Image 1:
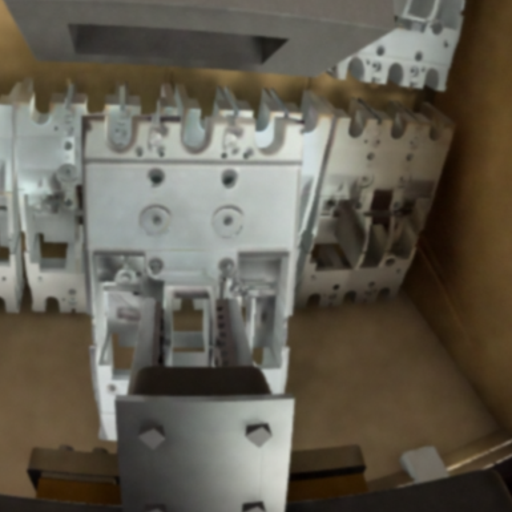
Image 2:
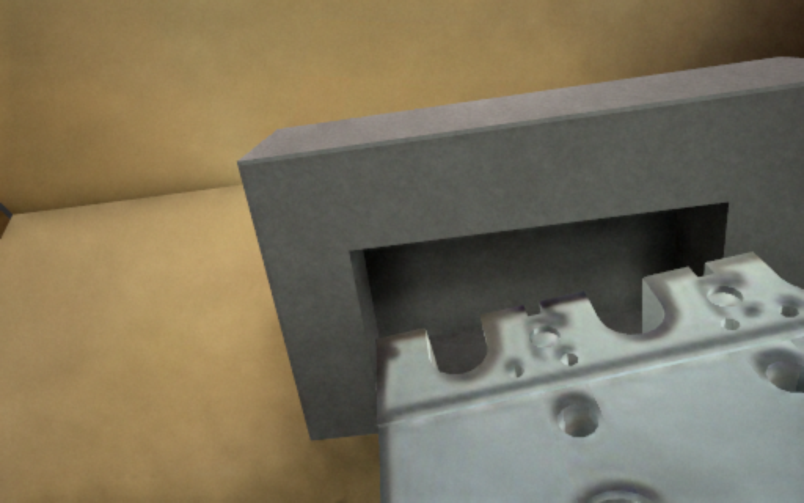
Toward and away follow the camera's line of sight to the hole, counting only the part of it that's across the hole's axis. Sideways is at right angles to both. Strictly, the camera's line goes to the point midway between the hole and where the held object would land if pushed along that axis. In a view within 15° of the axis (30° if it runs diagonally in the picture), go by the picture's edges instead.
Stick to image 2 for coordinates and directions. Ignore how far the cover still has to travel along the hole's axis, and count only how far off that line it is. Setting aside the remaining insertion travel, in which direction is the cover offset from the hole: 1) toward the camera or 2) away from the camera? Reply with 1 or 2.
1
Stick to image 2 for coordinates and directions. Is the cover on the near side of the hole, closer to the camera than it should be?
Yes
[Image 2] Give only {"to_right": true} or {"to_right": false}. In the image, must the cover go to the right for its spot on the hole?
{"to_right": false}
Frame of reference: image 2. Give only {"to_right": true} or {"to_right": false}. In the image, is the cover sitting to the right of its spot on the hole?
{"to_right": true}
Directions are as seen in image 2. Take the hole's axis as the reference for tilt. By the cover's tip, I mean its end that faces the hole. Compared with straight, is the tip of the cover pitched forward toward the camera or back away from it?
The tip is pitched forward toward the camera.
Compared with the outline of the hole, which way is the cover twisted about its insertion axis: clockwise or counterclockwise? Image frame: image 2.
It's twisted counterclockwise.
